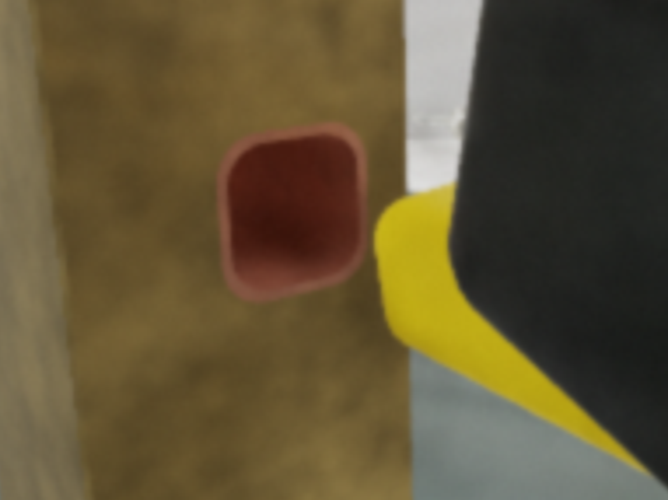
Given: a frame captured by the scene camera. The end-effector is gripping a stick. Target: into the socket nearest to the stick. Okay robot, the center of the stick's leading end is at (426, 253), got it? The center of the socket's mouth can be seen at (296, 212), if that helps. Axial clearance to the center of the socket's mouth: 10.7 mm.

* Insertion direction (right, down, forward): [-0.57, -0.23, 0.79]
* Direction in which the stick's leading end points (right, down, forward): [-0.56, -0.21, 0.80]
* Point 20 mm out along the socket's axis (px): (448, 280)
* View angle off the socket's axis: 32°
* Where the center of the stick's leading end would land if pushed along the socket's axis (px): (349, 220)
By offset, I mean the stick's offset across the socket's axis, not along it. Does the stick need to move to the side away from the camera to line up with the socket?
No
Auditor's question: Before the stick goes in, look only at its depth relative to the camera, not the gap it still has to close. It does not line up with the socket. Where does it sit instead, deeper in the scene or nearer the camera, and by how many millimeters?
Deeper in the scene, 5 mm
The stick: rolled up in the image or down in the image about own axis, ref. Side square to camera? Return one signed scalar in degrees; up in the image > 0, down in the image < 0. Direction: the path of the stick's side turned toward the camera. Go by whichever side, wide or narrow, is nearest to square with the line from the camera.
-36
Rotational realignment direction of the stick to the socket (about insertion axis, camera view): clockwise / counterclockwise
clockwise
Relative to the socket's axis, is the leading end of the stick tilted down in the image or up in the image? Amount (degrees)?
Down, 1°
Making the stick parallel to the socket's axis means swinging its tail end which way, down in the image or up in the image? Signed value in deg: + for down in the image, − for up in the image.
1
